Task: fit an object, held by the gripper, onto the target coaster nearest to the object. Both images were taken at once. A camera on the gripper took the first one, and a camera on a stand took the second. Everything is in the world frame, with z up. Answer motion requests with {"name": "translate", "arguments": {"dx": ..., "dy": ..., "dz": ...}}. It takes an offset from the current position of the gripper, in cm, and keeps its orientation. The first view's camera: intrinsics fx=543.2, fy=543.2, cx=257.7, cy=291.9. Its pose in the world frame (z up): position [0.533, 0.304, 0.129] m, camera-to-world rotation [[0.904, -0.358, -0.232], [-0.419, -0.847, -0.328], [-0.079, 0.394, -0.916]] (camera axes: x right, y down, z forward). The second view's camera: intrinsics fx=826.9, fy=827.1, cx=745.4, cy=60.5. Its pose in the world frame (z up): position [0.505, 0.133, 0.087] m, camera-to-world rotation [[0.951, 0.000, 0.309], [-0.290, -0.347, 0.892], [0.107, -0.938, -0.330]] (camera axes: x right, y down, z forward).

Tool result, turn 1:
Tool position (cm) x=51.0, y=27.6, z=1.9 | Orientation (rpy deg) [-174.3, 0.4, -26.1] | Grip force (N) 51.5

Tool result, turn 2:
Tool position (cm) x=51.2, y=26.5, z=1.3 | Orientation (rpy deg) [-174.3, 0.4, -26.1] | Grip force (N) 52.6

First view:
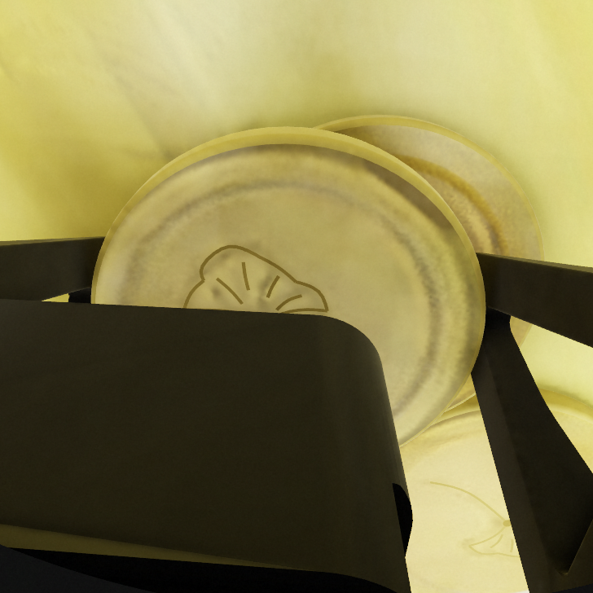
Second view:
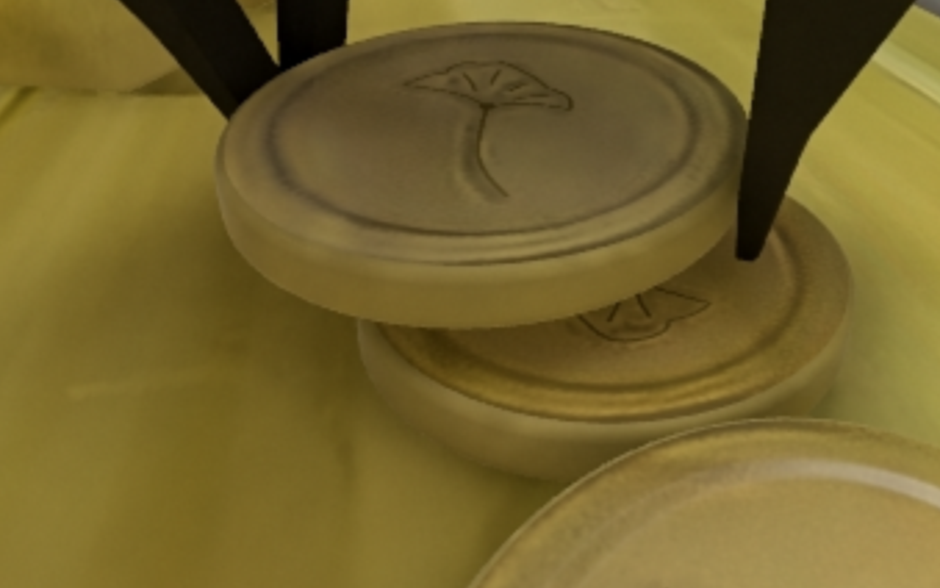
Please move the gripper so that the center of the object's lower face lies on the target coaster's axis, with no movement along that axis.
{"name": "translate", "arguments": {"dx": 1.8, "dy": -0.9, "dz": 0.0}}
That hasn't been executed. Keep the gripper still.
{"name": "translate", "arguments": {"dx": 0.0, "dy": 0.0, "dz": 0.0}}
